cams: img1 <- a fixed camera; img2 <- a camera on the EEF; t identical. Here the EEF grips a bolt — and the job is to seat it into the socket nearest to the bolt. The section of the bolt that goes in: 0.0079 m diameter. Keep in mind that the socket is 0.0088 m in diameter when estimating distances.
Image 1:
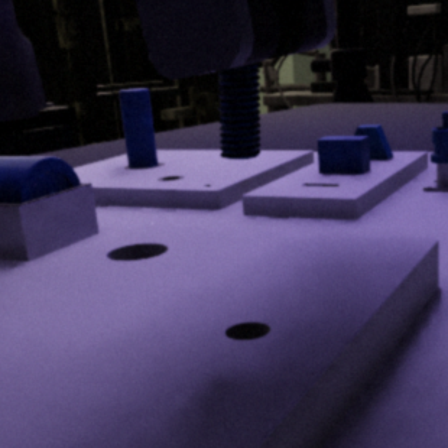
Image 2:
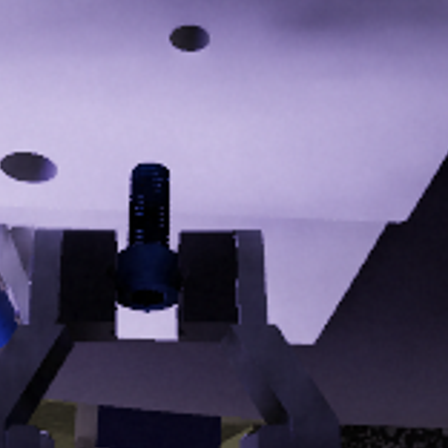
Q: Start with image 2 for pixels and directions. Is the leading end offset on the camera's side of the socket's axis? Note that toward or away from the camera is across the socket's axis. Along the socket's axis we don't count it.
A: no
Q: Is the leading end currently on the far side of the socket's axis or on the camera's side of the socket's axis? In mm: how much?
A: 2.1 mm to the far side
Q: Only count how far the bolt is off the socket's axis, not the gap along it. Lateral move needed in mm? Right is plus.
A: 7.0 mm
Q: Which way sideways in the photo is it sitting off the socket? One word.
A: left
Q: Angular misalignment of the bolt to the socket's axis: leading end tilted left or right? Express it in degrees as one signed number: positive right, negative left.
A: -1
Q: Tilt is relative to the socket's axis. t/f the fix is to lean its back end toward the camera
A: false
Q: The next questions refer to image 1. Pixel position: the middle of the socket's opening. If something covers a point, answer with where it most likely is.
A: (247, 330)
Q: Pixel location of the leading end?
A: (240, 155)
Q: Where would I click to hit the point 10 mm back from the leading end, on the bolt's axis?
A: (239, 103)
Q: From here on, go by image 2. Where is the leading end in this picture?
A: (150, 172)
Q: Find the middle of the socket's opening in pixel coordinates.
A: (190, 38)
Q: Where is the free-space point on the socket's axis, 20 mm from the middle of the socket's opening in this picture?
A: (187, 110)
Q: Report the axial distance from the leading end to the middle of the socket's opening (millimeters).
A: 34.1
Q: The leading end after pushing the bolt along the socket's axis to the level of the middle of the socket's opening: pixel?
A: (158, 43)
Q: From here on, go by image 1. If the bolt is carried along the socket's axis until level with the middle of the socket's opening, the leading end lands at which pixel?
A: (254, 317)
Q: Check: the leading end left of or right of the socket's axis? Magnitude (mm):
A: 1.6 mm right
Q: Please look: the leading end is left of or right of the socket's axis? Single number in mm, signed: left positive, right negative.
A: -1.6
